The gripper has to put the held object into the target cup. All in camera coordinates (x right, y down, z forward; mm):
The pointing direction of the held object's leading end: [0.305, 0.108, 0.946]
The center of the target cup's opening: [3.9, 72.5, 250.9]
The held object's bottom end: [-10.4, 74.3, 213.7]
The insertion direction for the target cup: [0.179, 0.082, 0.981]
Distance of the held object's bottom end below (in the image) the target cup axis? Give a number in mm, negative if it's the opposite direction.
4.9
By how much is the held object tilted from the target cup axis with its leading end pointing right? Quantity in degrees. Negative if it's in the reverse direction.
7
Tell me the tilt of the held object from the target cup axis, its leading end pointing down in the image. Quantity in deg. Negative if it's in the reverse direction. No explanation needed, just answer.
2
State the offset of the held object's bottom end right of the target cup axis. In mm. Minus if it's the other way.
-7.4
